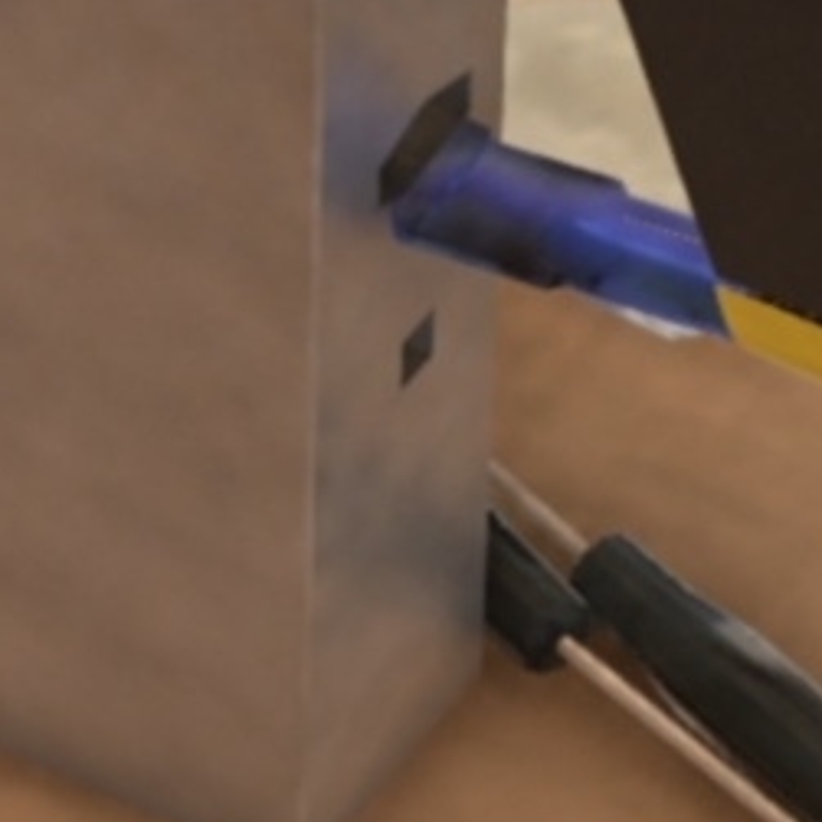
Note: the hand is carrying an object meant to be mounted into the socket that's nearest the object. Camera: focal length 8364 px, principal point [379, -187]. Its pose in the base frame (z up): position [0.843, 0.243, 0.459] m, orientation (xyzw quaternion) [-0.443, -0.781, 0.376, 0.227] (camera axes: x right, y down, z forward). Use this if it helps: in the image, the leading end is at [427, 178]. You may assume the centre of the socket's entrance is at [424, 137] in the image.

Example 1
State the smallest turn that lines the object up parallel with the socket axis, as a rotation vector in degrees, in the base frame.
[-3, 0, 0]
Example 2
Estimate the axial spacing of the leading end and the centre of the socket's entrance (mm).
1
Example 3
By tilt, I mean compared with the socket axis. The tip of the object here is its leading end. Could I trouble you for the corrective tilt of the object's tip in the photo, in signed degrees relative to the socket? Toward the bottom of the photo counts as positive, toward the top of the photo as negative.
-2.4°
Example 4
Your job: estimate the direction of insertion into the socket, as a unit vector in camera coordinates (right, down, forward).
[-0.86, -0.32, 0.39]
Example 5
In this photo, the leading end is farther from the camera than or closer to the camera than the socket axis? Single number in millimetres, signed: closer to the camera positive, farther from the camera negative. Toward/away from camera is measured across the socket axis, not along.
-1
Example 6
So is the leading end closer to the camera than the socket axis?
No
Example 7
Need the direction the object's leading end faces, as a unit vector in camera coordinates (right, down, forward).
[-0.86, -0.28, 0.42]
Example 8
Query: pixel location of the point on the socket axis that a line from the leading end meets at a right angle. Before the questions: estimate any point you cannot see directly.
[433, 141]
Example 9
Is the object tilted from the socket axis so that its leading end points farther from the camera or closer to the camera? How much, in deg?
2.4° farther
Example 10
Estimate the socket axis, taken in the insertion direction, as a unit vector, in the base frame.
[0.00, -1.00, 0.00]
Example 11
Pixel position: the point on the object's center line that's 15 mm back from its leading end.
[606, 239]
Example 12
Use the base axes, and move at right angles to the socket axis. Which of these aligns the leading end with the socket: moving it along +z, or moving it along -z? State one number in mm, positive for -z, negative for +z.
-3
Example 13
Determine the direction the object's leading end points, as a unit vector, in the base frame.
[0.00, -1.00, -0.06]
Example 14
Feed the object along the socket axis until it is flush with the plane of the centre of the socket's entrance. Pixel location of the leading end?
[417, 174]
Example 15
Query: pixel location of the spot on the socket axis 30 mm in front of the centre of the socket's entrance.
[785, 279]
